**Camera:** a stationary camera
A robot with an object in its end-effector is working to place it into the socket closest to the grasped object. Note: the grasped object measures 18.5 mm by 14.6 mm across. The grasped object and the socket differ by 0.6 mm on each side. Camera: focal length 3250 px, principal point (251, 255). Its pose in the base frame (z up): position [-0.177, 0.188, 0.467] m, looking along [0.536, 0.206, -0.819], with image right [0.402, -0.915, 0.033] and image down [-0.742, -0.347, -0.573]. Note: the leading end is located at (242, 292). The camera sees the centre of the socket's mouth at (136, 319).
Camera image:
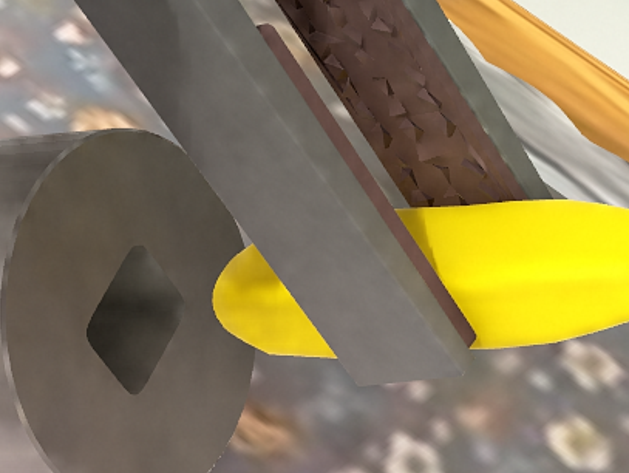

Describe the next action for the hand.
Tilt the object's tail end 5° further from the camera, pivoting on its leading end. Roll it 6° anticlockwise, as seen from its tail end. Shift the object 3.4 mm toward the bottom of the picture and 4.1 mm further from the camera. Then guide it straight in.

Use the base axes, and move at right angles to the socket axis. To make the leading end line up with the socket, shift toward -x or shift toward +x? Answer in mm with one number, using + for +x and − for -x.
0.3

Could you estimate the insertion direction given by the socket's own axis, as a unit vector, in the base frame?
[0.00, 0.82, -0.57]

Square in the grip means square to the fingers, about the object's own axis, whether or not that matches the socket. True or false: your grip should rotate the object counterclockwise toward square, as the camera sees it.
False

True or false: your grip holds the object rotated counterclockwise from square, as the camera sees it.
True

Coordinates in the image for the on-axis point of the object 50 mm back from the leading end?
(501, 275)

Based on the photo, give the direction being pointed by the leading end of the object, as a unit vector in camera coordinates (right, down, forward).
[-0.71, 0.05, 0.71]

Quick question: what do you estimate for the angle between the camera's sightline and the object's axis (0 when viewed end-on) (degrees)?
45°

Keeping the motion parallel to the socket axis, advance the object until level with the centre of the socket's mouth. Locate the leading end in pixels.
(117, 297)
